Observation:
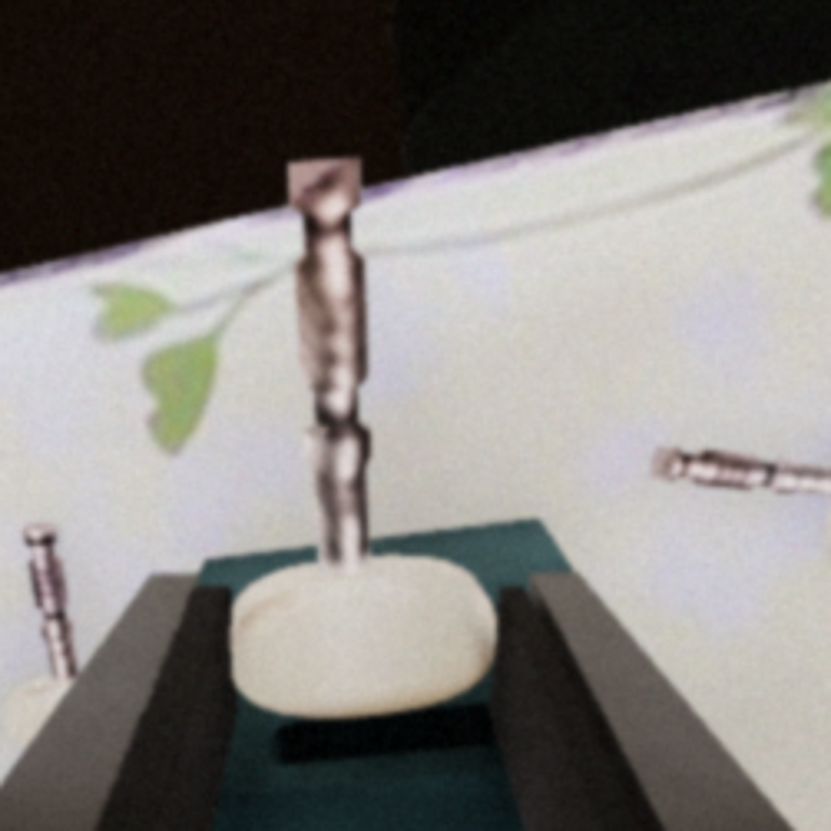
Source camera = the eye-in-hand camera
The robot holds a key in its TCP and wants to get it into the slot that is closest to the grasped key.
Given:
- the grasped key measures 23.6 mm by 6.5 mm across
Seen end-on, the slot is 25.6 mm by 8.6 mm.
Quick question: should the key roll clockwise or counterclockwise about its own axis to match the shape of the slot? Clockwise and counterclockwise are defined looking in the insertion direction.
Clockwise
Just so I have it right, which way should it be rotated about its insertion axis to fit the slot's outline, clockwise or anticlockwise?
Clockwise
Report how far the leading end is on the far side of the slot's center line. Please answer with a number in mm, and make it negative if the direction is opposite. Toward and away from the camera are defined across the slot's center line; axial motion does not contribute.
0.7
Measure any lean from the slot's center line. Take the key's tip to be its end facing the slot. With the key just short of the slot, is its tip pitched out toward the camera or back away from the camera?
Back away from the camera
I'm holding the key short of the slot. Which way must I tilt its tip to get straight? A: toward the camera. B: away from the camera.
A
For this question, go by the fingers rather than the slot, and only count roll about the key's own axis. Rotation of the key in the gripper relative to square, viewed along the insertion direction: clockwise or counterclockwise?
Counterclockwise
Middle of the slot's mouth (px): (407, 731)
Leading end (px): (365, 704)
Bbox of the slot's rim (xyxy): [266, 697, 557, 766]
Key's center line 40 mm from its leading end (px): (339, 221)
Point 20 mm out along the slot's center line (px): (383, 518)
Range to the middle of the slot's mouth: 8.8 cm
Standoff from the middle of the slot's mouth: 2.9 mm
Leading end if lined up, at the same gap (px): (404, 702)
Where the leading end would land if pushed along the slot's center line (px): (369, 732)
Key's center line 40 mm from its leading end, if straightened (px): (303, 225)
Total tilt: 6 degrees
